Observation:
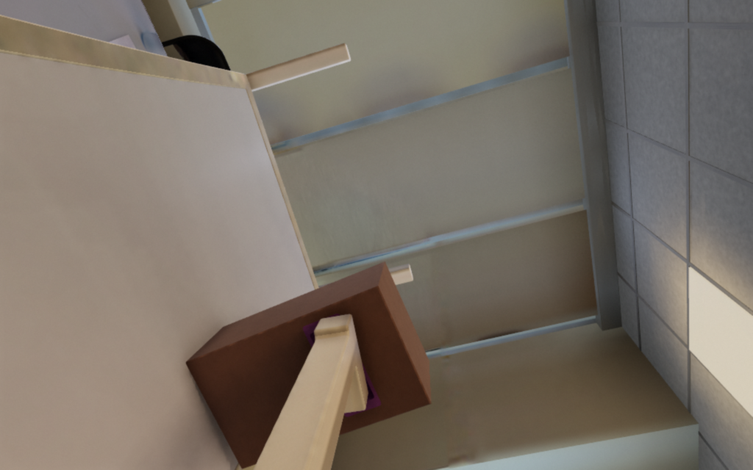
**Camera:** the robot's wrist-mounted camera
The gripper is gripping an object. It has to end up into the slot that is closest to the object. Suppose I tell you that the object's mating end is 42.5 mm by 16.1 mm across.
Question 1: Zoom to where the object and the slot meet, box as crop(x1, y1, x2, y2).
crop(220, 230, 460, 470)
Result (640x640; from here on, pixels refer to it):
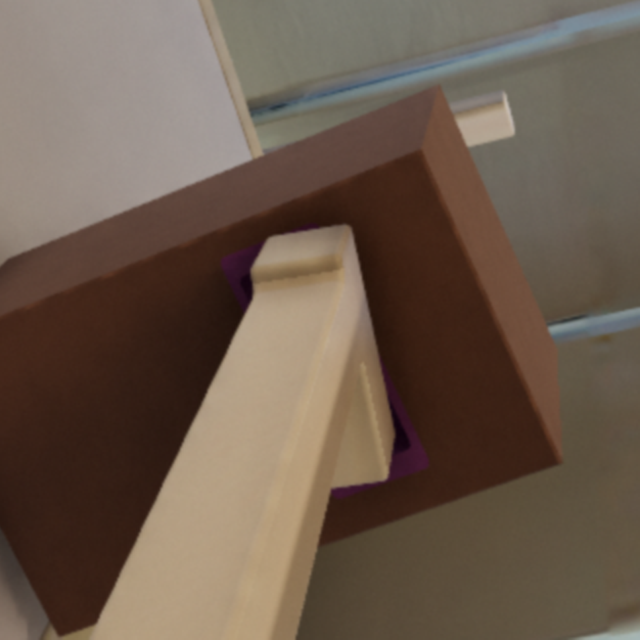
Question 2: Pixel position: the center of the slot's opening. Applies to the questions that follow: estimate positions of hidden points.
(325, 363)
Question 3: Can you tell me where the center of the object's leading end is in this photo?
(332, 336)
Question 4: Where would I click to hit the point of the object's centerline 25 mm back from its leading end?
(311, 404)
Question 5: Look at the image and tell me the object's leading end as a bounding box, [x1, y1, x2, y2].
[265, 221, 396, 446]
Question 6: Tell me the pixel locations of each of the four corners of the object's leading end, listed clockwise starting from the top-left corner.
(265, 235), (351, 221), (396, 434), (313, 446)
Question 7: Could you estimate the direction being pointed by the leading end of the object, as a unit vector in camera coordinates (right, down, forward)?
[0.07, -0.19, 0.98]
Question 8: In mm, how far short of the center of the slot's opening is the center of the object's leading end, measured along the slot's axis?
1.7 mm
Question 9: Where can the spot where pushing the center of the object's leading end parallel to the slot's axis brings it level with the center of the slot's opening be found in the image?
(333, 332)
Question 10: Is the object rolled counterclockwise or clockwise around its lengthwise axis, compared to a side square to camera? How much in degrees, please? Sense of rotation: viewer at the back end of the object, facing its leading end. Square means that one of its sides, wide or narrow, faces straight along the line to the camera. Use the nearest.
27° counterclockwise
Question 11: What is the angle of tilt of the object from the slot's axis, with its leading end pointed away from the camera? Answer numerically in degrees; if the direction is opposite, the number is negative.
1
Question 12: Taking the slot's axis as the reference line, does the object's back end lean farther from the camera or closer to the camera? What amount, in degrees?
1° closer
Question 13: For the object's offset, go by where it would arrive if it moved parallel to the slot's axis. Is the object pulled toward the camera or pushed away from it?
pulled
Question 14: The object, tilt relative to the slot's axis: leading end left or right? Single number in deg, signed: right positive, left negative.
-1
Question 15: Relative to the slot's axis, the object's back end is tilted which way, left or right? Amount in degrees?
1° right
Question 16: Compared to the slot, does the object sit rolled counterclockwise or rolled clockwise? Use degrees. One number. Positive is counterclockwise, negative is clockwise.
-13
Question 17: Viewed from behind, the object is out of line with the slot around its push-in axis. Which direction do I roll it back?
Counterclockwise
